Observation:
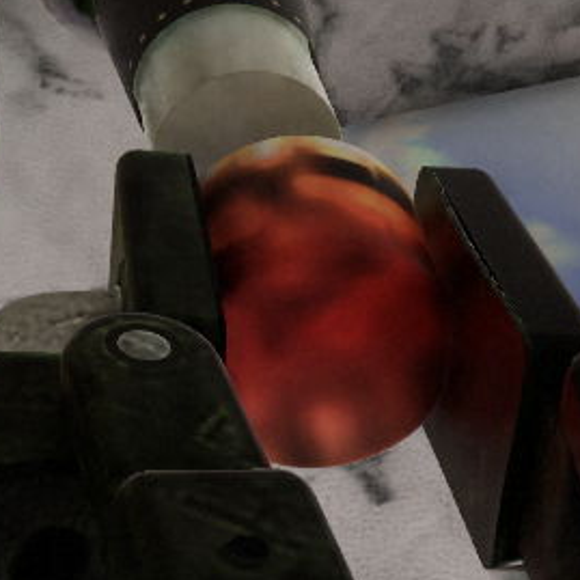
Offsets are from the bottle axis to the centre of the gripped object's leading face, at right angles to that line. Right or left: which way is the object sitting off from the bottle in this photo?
right

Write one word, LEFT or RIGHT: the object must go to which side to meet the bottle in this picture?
LEFT

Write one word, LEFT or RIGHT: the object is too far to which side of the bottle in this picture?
RIGHT

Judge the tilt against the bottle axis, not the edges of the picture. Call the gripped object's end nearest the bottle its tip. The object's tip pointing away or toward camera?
away

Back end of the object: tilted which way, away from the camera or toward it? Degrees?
Toward the camera, 2°

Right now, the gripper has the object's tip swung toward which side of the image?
Right

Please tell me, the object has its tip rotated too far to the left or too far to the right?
Too far to the right.
